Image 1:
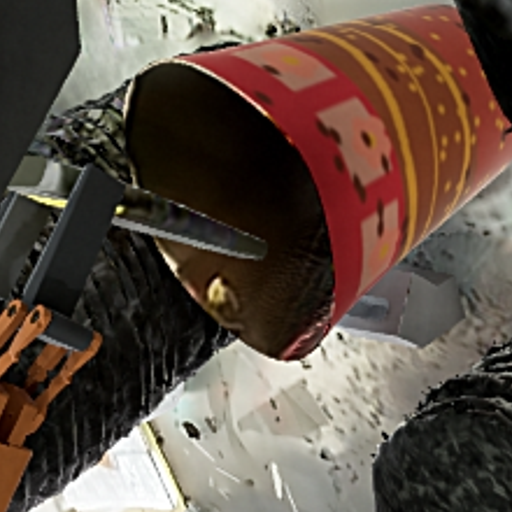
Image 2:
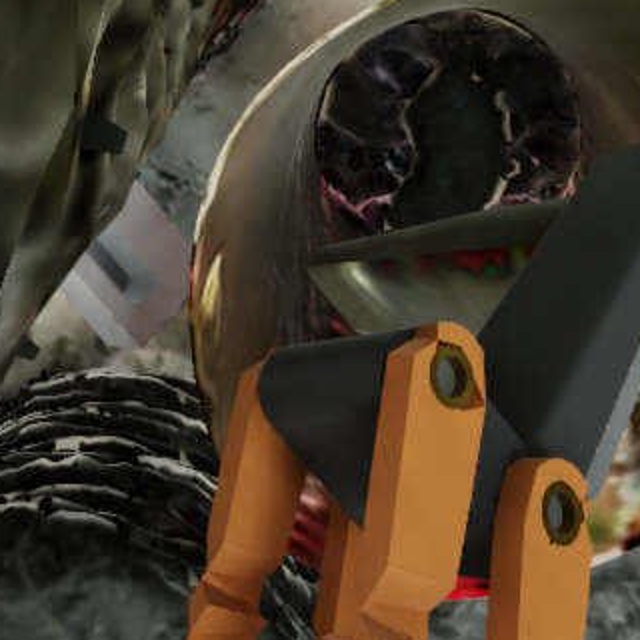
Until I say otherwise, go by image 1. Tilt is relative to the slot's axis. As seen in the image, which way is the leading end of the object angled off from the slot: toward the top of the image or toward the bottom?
top
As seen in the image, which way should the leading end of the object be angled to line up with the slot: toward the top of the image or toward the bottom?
bottom
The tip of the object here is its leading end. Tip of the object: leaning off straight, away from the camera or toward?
Toward
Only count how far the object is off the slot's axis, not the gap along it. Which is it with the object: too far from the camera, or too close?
Too close to the camera, 13 mm.
